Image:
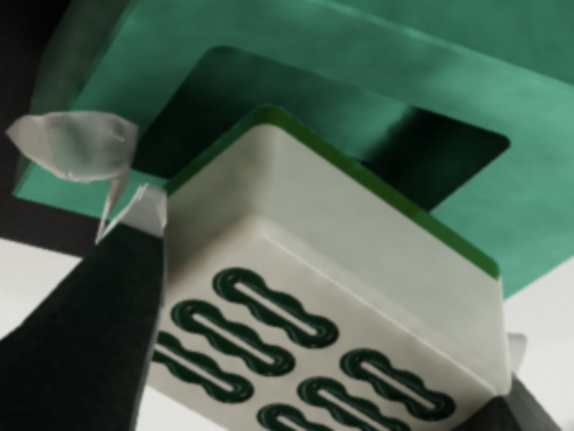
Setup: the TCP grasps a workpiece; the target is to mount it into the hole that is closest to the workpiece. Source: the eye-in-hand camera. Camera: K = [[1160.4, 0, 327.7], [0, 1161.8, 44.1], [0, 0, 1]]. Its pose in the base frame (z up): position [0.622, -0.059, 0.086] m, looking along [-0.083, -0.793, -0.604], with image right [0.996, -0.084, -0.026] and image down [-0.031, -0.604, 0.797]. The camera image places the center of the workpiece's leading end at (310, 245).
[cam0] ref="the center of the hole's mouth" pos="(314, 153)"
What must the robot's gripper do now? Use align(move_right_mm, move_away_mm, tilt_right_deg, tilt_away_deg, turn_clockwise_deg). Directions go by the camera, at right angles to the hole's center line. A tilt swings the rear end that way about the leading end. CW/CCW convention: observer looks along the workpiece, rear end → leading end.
align(0.1, -7.4, 1, 16, -14)
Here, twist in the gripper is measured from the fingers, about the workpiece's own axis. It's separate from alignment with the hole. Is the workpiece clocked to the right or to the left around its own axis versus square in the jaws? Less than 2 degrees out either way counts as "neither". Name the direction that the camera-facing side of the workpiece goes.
right
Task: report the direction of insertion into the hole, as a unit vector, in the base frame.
[0.00, 0.00, -1.00]
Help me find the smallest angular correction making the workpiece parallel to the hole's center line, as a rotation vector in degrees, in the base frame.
[16, 0, 0]
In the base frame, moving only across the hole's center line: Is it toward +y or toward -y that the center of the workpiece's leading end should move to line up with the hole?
+y
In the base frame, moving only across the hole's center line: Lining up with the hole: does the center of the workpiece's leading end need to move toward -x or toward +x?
+x
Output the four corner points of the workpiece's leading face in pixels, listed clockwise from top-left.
(110, 225), (267, 92), (508, 265), (345, 370)
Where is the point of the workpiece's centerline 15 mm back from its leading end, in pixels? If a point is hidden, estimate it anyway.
(303, 332)
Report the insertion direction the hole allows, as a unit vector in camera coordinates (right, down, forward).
[0.03, -0.80, 0.60]
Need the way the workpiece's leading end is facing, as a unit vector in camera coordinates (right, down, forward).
[0.04, -0.60, 0.80]
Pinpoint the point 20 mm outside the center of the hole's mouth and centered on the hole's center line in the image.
(309, 287)
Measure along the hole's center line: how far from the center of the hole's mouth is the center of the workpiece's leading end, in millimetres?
10 mm
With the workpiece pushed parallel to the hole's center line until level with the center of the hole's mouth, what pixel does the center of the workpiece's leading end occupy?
(312, 180)
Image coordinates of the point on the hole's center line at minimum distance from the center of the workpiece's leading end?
(311, 219)
